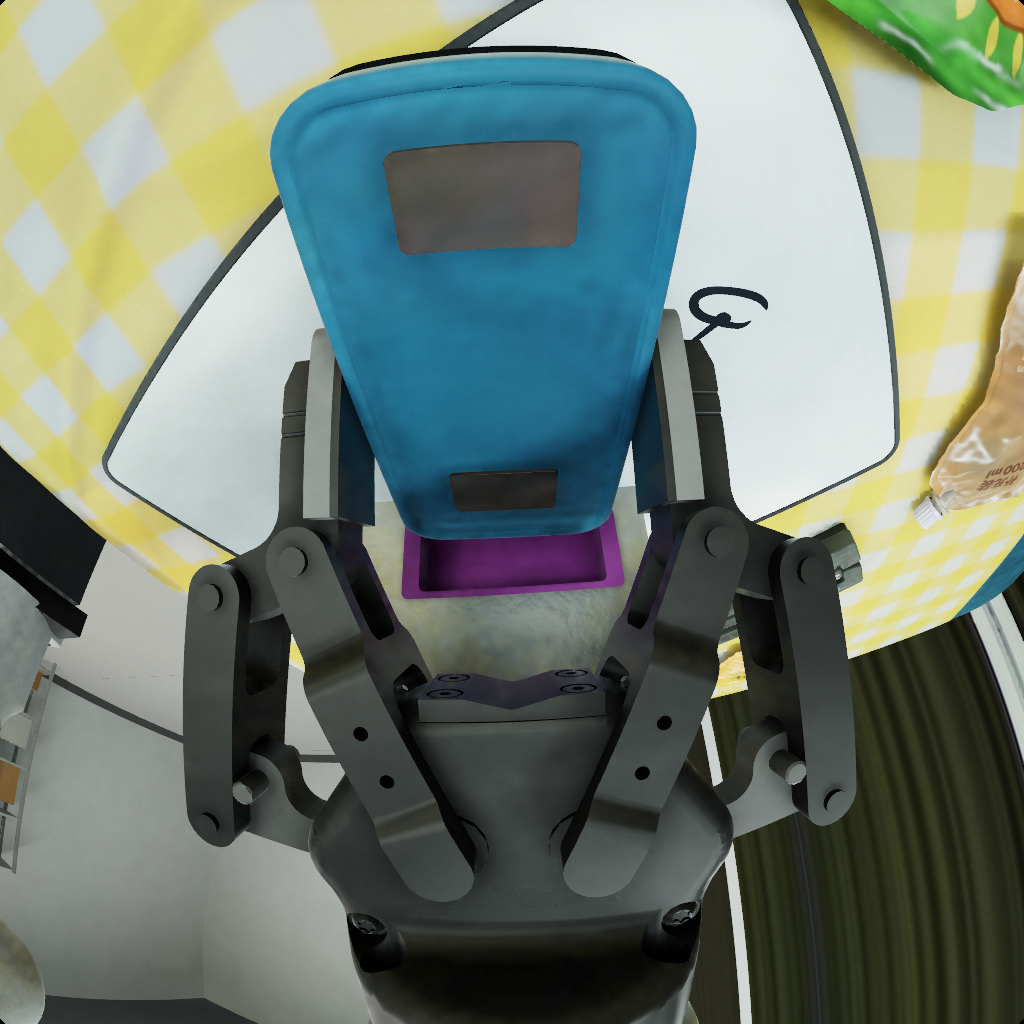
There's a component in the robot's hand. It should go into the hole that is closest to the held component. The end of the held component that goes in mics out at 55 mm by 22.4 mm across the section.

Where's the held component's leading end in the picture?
[506, 504]

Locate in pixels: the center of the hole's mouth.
[510, 550]

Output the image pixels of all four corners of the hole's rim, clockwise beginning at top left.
[420, 521], [597, 510], [607, 580], [418, 591]

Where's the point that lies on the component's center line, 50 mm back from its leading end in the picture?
[498, 378]

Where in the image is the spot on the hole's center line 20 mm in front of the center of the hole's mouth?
[508, 521]

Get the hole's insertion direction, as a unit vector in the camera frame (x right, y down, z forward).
[0.03, 0.46, 0.89]

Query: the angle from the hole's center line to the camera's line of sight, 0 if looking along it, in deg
23 degrees

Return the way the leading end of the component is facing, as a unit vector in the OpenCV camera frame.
[0.03, 0.51, 0.86]

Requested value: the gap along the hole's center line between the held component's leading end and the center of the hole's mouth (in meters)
0.0124 m

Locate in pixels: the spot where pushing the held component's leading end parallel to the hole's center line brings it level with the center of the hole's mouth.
[508, 523]

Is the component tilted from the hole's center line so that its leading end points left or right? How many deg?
left, 1 degree

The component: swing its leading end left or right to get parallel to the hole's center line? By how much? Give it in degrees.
right, 1 degree

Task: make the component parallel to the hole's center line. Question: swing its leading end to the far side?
yes

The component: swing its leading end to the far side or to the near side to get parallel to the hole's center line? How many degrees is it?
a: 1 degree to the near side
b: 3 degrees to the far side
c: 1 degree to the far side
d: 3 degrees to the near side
b

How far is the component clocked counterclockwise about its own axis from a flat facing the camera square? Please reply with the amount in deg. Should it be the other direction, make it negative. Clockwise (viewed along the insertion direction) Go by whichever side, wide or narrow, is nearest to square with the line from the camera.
-2

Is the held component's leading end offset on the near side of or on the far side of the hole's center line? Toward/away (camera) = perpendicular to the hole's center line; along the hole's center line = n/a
far side
